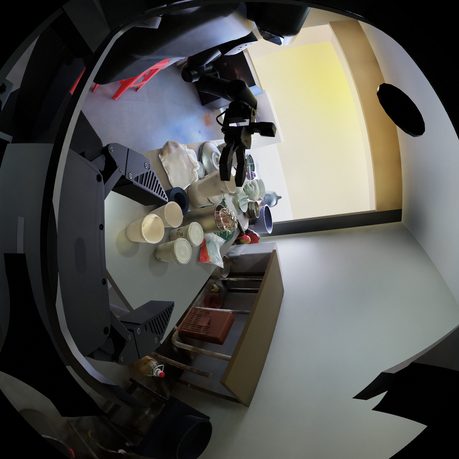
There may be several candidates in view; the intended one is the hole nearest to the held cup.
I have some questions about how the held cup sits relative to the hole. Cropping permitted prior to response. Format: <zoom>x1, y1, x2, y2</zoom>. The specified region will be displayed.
<zoom>150, 140, 250, 240</zoom>
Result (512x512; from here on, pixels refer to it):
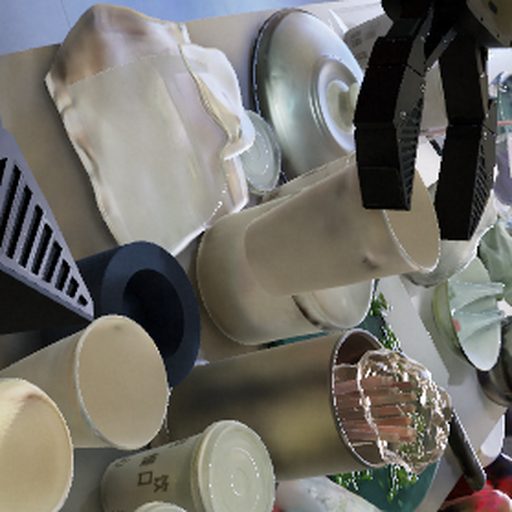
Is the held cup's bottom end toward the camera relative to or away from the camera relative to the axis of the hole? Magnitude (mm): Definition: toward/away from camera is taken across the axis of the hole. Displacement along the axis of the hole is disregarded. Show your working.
Leading end at [269, 258], hole at [154, 314]
Gap along the axis ≈ 97.0 mm
Pushed straight in, it lands at [153, 289]
Its miss has a component of 5.1 px away from the camera
Scale that way ≈ 0.94 px/mm
Offset = 5.1 / 0.94 = 5.4 mm
Final answer: away, 5.4 mm
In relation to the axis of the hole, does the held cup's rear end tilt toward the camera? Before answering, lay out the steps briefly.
If it were straight, the held cup would be seen about 57° from end-on
It's seen about 60° from end-on
Its rear end leans 60 - 57 = 3° away from the camera, so its leading end points toward the camera
Final answer: no
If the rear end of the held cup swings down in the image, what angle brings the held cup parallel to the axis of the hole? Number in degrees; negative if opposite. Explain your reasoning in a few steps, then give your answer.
Leading end at [269, 258]
50 mm back along its center line: [336, 232]
If it were straight, that would be at [337, 241]
The difference has a component of 8.2 px up in the image
At about 1.66 px/mm, that's 8.2 / 1.66 = 4.9 mm
Its rear end leans asin(4.9 / 50) = 6° that way, so its leading end points down in the image
Final answer: 6
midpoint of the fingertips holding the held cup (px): [416, 243]
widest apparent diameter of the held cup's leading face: 83 px
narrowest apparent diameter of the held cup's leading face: 42 px
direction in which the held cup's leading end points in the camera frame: [-0.88, 0.21, 0.43]
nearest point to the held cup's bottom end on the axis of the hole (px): [270, 285]
